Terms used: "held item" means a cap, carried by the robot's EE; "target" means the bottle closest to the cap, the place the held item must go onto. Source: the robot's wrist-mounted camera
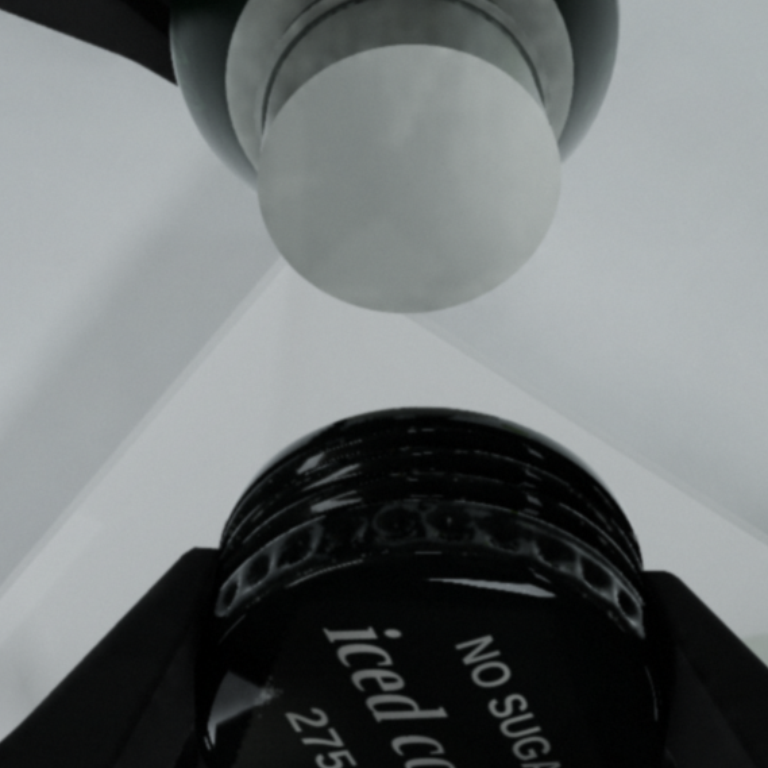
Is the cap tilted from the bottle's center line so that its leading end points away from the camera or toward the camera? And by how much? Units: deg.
away, 1°

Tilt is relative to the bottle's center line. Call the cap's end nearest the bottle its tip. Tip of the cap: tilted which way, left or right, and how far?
4° to the right

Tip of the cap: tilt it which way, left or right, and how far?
4° to the left

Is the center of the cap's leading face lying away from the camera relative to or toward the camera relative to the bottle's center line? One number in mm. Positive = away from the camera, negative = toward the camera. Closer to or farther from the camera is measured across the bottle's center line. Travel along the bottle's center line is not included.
+21.4

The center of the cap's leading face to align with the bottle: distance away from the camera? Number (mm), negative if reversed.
-21.4

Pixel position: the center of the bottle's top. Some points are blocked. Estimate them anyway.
(409, 187)

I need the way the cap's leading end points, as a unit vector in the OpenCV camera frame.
[0.05, -0.45, 0.89]

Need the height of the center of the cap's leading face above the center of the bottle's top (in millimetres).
33.7 mm

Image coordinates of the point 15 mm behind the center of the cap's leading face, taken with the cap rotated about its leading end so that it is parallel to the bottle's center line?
(440, 702)

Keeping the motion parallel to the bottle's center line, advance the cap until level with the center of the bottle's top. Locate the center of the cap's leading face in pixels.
(409, 346)
